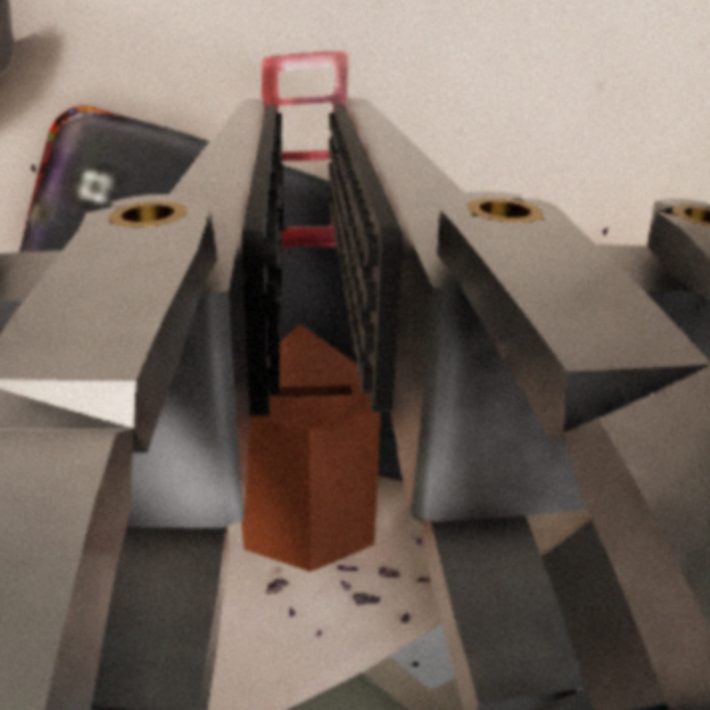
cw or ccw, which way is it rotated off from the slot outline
cw

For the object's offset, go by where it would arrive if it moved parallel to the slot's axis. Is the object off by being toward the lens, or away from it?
Toward the lens, 3 mm.

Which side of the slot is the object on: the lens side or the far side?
the lens side

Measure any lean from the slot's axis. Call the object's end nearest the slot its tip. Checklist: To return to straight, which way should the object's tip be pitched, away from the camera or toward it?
The tip should be pitched 7.6° toward the camera.

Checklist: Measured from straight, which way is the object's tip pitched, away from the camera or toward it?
The tip is pitched 7.6° away from the camera.
